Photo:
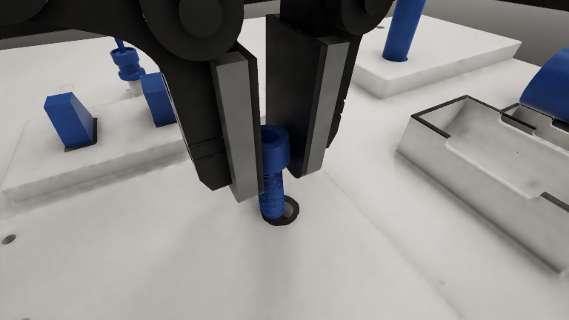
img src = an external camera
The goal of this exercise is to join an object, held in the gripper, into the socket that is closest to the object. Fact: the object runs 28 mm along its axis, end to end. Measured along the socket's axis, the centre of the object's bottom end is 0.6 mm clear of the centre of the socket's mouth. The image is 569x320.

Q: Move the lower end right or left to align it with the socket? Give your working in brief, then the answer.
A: Lower end at (272, 209), socket at (279, 209)
Gap along the axis ≈ 0.6 mm
Pushed straight in, it lands at (272, 210)
Its miss has a component of 7.3 px left
Scale that way ≈ 3.0 px/mm
Offset = 7.3 / 3.0 = 2.4 mm
Final answer: Right

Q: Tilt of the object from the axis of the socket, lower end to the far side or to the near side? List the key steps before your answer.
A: If it were straight, the object would be seen about 35° from end-on
It's seen about 41° from end-on
Its top leans 41 - 35 = 6° to the far side, so its lower end points to the near side
Final answer: Near side
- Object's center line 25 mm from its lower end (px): (267, 146)
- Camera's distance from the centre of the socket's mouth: 8.3 cm
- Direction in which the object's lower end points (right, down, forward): [0.03, 0.79, 0.61]
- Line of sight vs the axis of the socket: 35°
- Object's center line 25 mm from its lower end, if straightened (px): (270, 152)
